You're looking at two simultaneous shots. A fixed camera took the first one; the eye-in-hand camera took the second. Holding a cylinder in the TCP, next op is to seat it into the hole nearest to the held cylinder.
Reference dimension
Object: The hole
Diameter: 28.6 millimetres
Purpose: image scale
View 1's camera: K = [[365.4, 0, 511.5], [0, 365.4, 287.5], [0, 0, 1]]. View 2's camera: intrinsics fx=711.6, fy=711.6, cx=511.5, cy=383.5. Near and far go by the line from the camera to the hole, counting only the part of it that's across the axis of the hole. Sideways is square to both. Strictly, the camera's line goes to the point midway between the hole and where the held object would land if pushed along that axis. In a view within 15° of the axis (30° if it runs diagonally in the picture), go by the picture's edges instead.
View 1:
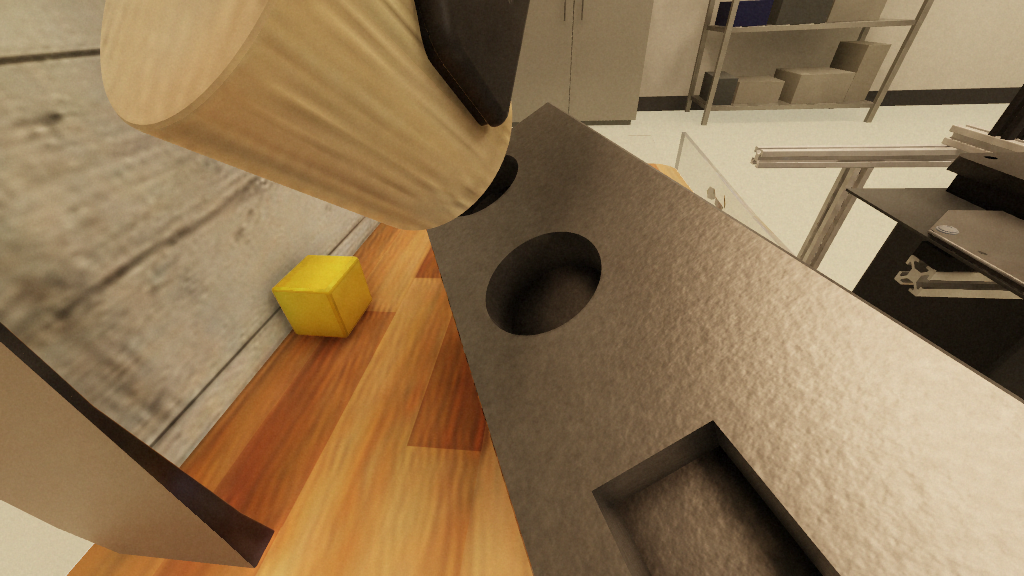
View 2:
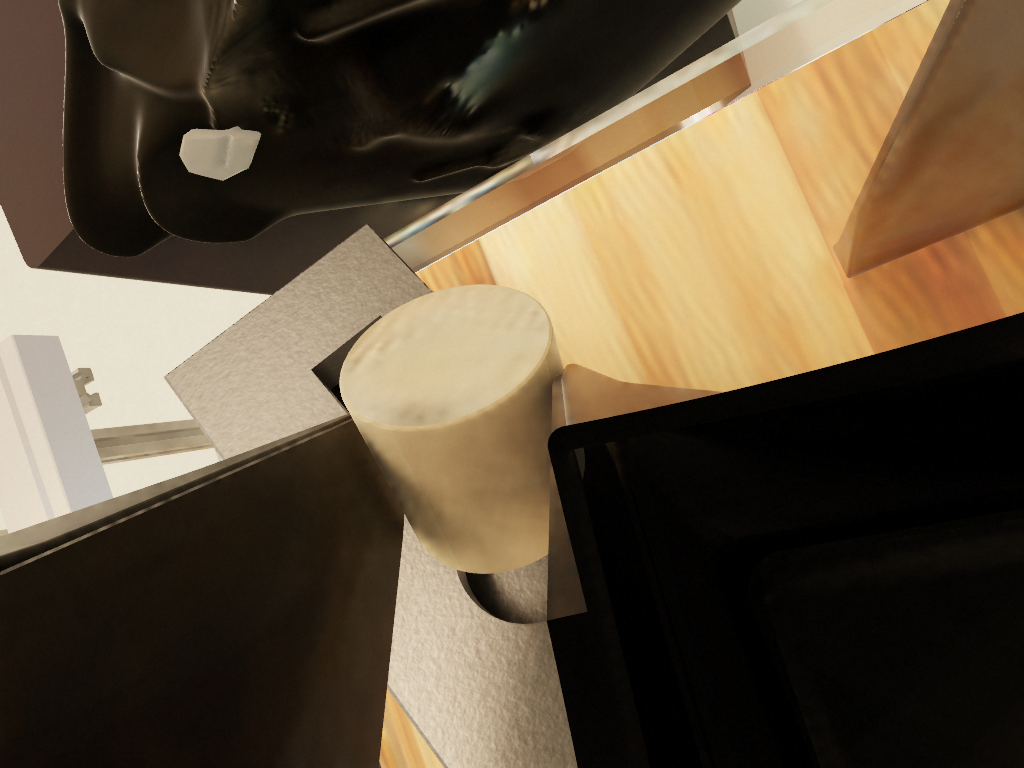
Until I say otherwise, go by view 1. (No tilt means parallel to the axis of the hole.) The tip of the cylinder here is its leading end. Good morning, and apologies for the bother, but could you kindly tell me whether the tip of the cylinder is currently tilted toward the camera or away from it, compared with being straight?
Away
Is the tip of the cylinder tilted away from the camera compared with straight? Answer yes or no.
yes
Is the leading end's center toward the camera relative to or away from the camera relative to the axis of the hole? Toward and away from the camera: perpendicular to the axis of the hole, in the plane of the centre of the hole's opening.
Toward
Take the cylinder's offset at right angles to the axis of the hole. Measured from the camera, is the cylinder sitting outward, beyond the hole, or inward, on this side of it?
Inward
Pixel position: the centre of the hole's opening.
[539, 279]
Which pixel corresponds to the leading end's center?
[428, 139]
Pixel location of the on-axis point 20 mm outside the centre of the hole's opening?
[496, 218]
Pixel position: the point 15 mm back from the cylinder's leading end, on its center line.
[345, 74]
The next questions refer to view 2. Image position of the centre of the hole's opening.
[524, 549]
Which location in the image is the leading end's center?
[501, 495]
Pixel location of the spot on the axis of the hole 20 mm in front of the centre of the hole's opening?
[516, 534]
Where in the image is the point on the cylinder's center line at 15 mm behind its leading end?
[474, 427]
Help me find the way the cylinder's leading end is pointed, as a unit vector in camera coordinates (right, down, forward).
[0.24, 0.73, 0.64]
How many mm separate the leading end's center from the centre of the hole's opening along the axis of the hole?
39.8 mm
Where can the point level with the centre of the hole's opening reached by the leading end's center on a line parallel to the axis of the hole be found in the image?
[520, 535]
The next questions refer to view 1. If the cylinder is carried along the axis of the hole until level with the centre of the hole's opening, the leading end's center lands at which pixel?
[539, 289]
